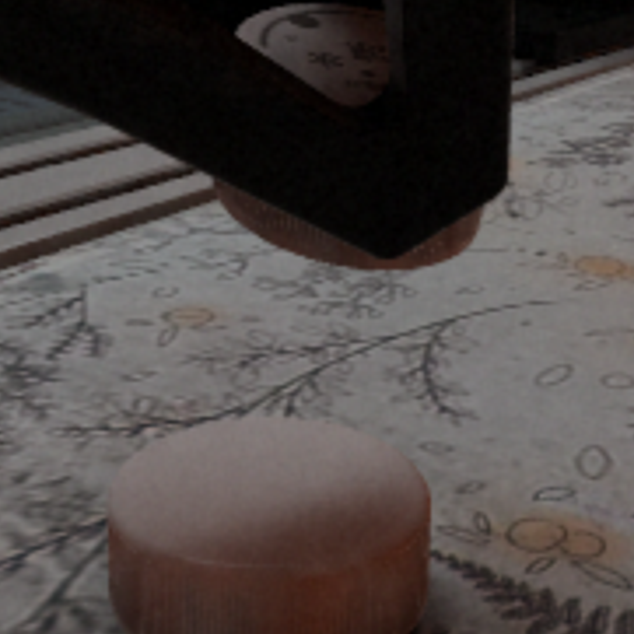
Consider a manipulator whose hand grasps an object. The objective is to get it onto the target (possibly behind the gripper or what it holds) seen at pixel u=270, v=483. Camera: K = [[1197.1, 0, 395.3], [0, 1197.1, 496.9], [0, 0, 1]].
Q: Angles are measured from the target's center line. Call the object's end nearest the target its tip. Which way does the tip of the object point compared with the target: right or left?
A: Left
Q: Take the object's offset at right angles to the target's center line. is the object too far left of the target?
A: no
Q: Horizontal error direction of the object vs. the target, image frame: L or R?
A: R
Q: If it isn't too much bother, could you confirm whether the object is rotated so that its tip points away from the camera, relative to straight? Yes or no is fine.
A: Yes
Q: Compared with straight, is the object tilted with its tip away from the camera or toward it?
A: It's tilted with its tip away from the camera.
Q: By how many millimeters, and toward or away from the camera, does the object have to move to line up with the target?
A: 3 mm toward the camera.
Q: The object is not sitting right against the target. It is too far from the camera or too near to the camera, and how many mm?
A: Too far from the camera, by 3 mm.
